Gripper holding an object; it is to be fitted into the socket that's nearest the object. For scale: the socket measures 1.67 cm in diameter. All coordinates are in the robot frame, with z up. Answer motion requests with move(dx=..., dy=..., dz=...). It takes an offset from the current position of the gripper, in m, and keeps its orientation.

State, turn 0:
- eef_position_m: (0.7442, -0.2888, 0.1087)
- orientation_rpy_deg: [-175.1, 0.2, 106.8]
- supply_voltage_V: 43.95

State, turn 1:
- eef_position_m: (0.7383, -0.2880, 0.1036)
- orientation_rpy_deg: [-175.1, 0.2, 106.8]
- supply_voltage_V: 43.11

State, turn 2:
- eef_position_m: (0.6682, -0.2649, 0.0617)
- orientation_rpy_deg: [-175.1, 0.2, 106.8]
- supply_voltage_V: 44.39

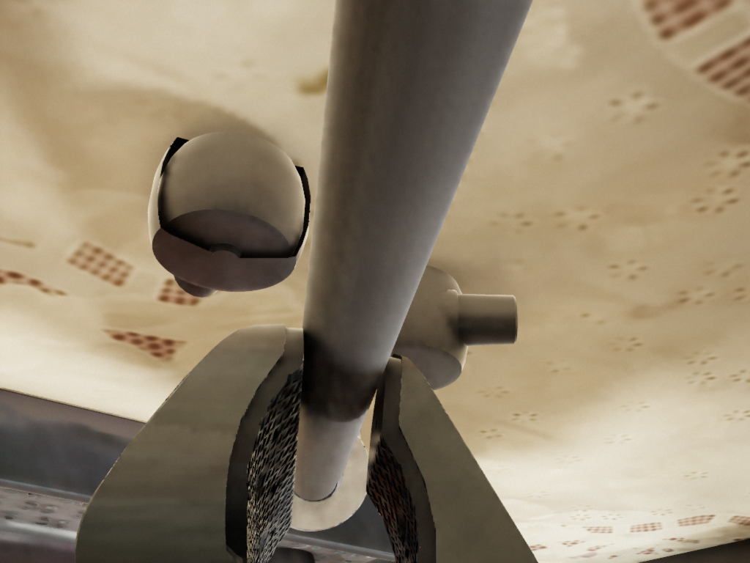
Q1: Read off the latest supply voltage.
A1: 44.39 V

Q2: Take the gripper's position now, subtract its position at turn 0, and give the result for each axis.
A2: (-0.0760, 0.0239, -0.0470)
